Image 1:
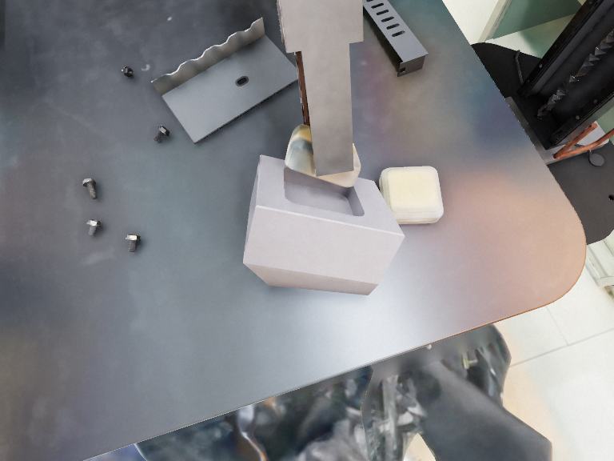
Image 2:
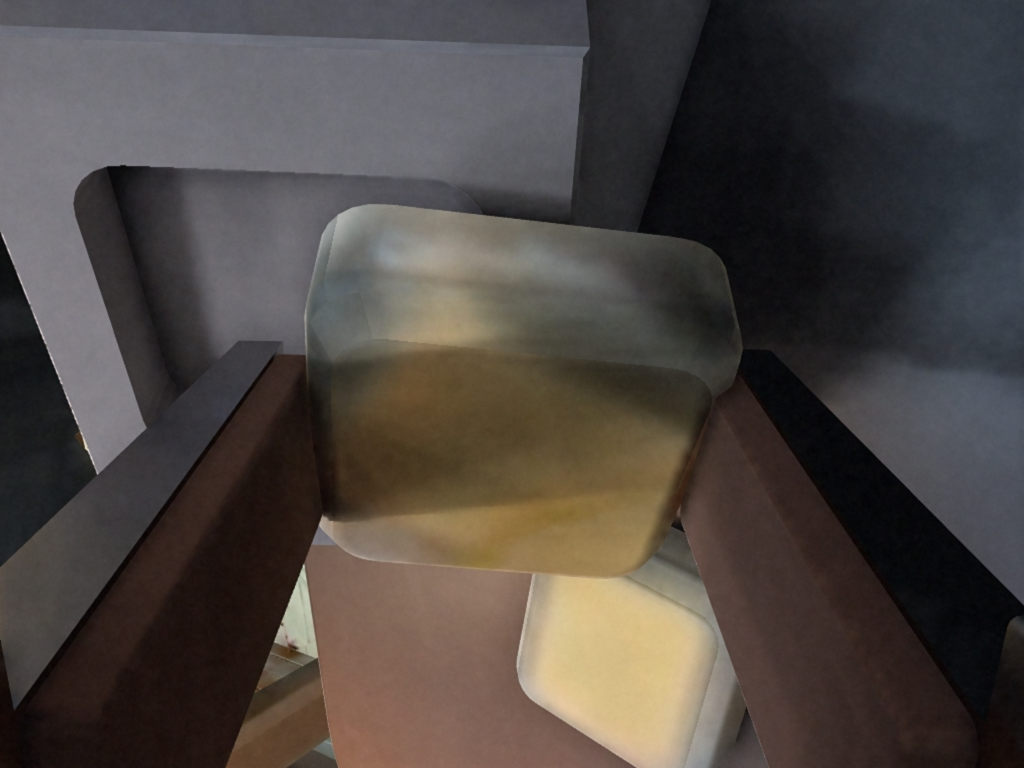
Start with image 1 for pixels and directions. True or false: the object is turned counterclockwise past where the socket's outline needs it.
False
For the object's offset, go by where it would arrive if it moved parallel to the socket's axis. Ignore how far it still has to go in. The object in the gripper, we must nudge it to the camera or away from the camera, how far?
To the camera, 19 mm.
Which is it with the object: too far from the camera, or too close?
Too far from the camera, 19 mm.
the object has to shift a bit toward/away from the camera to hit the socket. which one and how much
toward, 19 mm
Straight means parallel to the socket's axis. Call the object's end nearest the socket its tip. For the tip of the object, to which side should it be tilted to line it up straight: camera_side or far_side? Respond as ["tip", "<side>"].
["tip", "far_side"]
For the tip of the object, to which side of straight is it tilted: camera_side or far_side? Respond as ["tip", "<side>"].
["tip", "camera_side"]
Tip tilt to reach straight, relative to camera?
1.7° away from the camera.
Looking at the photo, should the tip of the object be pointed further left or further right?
It should be pointed further right.
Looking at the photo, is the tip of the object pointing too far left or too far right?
It's pointing too far left.
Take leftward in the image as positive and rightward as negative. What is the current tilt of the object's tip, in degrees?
3.2°
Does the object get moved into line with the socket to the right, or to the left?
right
